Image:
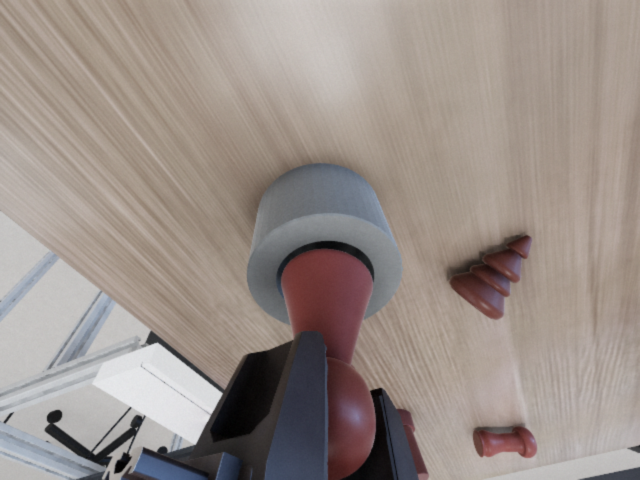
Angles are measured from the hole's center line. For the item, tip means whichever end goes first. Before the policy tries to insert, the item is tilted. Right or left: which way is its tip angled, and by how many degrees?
Right, 7.5 degrees

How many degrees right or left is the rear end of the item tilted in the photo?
7.5° left.

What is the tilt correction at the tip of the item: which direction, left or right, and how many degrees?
Left, 7.5°

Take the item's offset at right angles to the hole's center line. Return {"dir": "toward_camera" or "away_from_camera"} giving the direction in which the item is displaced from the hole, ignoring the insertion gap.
{"dir": "toward_camera"}
